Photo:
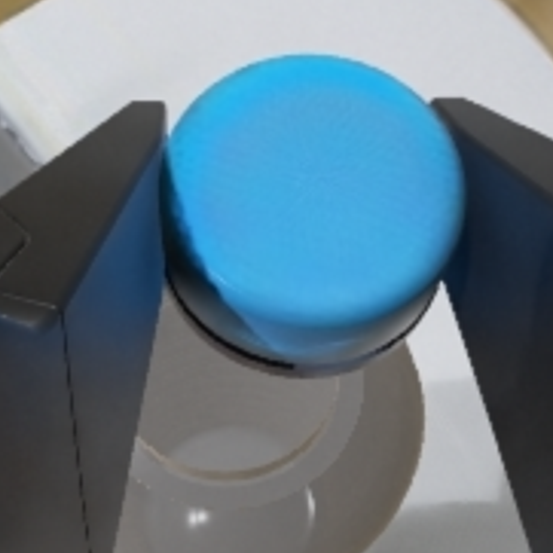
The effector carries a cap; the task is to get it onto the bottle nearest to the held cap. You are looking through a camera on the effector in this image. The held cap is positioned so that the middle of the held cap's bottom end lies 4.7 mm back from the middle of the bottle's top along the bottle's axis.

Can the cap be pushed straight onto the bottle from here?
Not yet. Tilt the cap's top 7° toward the bottom of the picture, pivoting on its leading end. Shift the cap 9 mm to the left and 12 mm toward the bottom of the picture. Then guide it straight on.
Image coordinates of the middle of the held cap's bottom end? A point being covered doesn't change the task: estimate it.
(301, 244)
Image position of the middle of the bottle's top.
(225, 359)
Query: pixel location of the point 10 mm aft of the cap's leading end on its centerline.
(311, 203)
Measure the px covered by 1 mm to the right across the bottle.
9.0
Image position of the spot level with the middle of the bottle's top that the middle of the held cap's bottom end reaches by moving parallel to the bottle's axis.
(296, 256)
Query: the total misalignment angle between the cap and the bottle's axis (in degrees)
7
